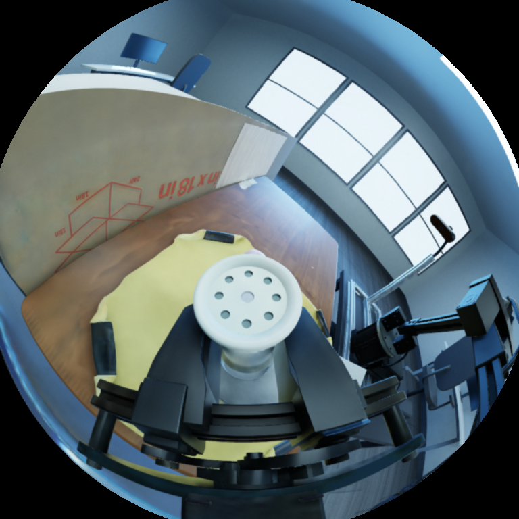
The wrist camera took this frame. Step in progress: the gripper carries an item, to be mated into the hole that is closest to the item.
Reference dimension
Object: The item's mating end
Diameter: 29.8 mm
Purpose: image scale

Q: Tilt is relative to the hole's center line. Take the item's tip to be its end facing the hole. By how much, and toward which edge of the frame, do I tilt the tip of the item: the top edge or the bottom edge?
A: 2° toward the top edge

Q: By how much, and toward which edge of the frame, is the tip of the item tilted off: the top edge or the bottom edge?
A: 2° toward the bottom edge
